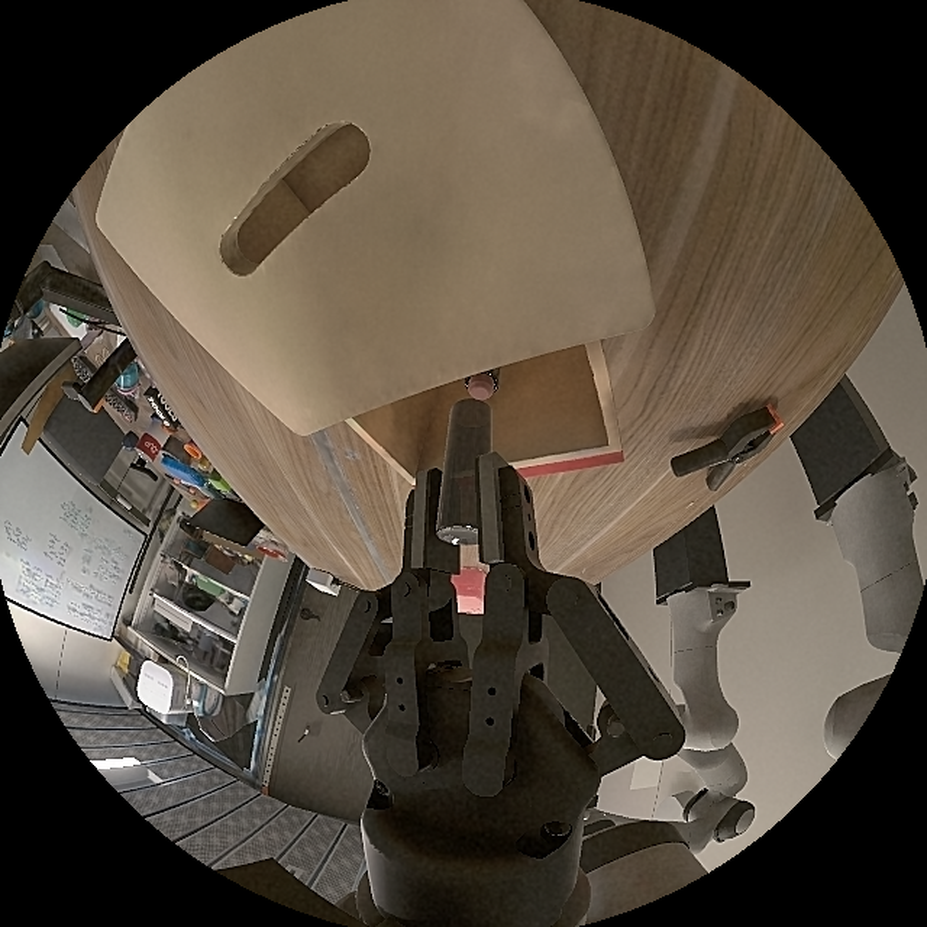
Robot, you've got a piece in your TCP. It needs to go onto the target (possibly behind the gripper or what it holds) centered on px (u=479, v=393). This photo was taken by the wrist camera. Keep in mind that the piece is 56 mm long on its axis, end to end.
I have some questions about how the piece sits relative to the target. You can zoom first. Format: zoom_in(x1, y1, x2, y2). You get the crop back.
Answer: zoom_in(380, 350, 530, 500)
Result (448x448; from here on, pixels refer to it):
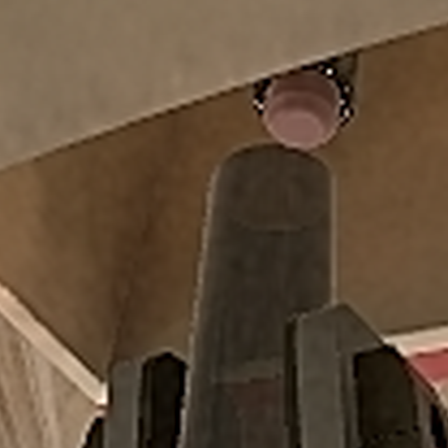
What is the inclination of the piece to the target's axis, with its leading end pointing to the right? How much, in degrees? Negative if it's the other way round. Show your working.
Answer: Leading end at (274, 190)
30 mm back along its center line: (261, 363)
If it were straight, that would be at (242, 361)
The difference has a component of 19.4 px to the right
At about 7.88 px/mm, that's 19.4 / 7.88 = 2.5 mm
Its rear end leans asin(2.5 / 30) = 5° that way, so its leading end points to the left
So: -5
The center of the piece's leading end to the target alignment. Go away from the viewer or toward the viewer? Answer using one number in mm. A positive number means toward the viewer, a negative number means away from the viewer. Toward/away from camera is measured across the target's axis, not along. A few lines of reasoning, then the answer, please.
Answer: Leading end at (274, 190), target at (298, 130)
Gap along the axis ≈ 9.8 mm
Pushed straight on, it lands at (282, 144)
Its miss has a component of 16.8 px away from the viewer
Scale that way ≈ 4.83 px/mm
Offset = 16.8 / 4.83 = 3.5 mm
So: 3.5
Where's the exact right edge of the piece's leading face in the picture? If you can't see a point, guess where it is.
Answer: (337, 198)
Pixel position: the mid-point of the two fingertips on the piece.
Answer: (259, 413)
